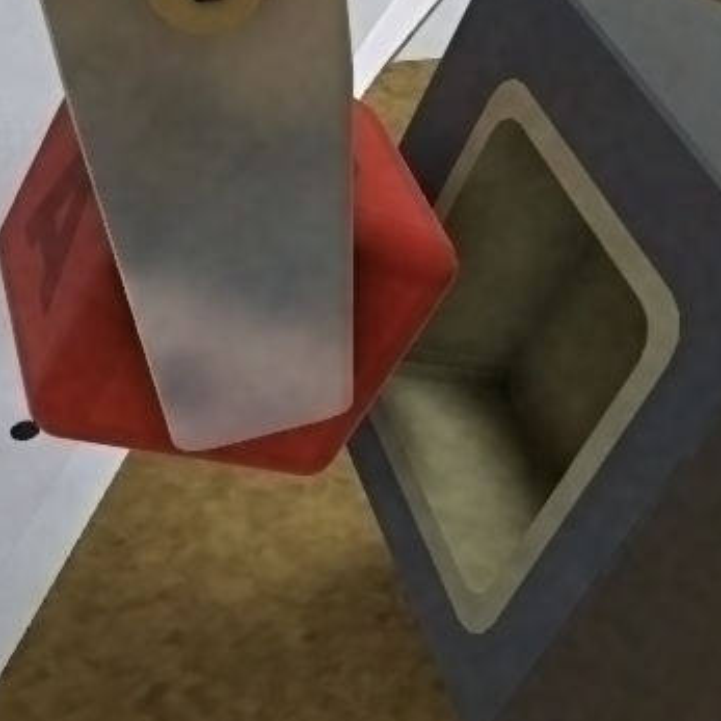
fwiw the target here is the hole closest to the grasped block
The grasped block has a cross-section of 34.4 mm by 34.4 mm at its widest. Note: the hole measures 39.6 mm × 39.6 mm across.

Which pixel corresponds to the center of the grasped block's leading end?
x=355, y=290
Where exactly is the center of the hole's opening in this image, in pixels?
x=491, y=350
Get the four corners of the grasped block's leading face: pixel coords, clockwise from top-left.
x=381, y=106, x=473, y=268, x=328, y=484, x=259, y=309
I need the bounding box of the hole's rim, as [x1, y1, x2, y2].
[366, 103, 660, 608]
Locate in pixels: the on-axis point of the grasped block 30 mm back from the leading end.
x=106, y=222
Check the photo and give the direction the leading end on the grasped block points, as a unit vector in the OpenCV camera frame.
[0.71, 0.19, 0.68]
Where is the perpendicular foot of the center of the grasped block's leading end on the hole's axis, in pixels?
x=441, y=343
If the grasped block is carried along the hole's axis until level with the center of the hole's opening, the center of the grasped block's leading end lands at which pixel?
x=402, y=298
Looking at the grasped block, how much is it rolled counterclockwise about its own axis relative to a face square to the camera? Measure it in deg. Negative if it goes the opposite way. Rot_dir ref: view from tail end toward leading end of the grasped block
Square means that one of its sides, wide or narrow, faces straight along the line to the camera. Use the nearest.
-30.8
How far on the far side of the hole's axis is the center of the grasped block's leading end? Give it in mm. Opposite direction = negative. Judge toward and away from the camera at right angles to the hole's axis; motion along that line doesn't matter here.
+21
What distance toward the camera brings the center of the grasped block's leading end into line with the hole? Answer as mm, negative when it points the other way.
+21
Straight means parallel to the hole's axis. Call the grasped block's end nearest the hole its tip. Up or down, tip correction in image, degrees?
Up 5.3°
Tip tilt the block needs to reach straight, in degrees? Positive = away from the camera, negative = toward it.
-2.8°
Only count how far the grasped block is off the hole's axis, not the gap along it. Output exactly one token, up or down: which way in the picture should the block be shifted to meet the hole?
down
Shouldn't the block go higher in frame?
No
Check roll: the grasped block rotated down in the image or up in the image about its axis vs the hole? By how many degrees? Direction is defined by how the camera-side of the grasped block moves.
up, 0.7°
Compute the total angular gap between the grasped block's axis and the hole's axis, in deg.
6.0°
